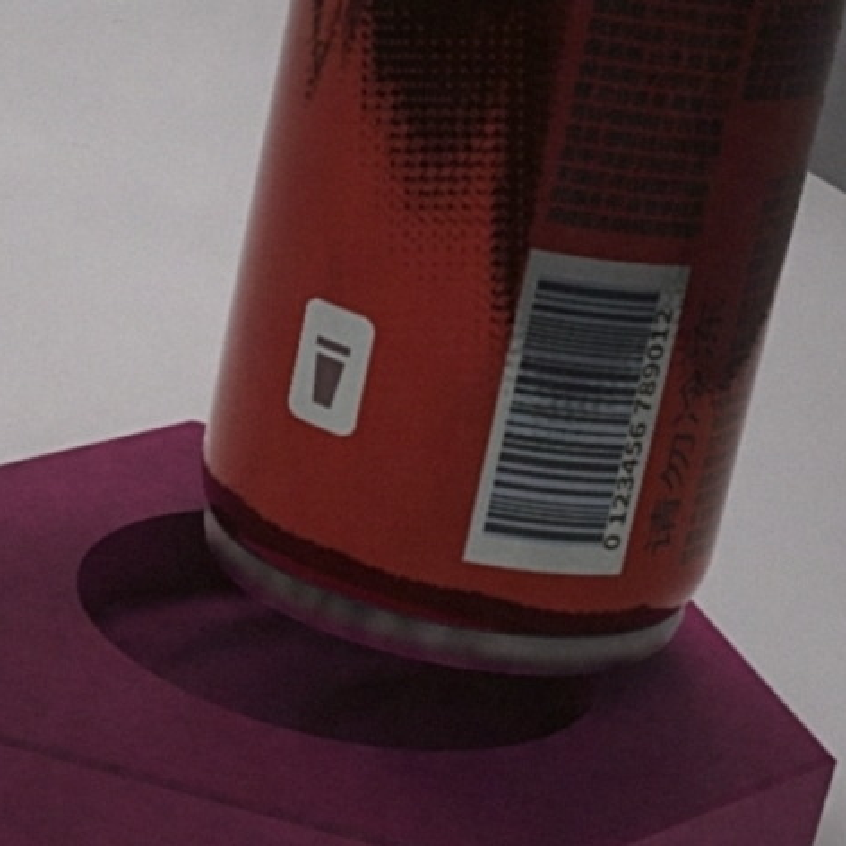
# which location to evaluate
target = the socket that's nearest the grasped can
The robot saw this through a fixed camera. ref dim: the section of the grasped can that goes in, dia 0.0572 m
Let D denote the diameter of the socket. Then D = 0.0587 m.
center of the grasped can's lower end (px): [438, 584]
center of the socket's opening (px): [339, 623]
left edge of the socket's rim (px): [79, 563]
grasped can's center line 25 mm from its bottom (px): [485, 370]
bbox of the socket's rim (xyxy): [76, 509, 600, 751]
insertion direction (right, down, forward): [-0.19, 0.89, 0.42]
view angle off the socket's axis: 66°
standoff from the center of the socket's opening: 0.4 cm
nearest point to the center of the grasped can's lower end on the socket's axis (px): [347, 589]
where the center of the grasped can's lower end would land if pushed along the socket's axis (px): [431, 617]
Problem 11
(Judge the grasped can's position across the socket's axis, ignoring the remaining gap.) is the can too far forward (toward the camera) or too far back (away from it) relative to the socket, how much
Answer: too far back, 7 mm
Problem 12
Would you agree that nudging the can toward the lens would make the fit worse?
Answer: No
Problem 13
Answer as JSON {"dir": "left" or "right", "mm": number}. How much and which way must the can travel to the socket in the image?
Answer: {"dir": "left", "mm": 10}
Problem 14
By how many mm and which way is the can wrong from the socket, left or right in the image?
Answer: 10 mm right
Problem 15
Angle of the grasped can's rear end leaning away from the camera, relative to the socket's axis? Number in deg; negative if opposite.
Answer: 4
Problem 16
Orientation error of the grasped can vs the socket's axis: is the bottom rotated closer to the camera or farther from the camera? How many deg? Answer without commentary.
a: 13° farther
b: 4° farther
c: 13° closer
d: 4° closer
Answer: d
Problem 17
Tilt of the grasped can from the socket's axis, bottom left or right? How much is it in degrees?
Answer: 1° right
